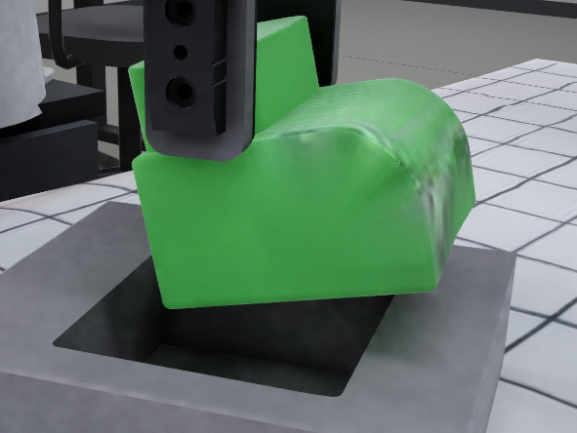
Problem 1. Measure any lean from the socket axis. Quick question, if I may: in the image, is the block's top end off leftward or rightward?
It is off 12.6° leftward.
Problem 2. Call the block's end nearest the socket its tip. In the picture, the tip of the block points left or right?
right
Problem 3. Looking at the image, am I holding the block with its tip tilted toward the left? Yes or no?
No
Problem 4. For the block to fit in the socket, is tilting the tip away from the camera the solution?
Yes
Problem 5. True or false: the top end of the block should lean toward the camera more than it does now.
True
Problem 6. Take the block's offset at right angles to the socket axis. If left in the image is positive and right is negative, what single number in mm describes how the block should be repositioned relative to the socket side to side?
+21.4 mm
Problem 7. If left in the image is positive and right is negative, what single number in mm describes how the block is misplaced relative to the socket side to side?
-21.4 mm
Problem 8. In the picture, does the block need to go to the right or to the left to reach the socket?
It needs to go to the left.
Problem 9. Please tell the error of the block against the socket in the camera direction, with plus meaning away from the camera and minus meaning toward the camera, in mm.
+8.7 mm
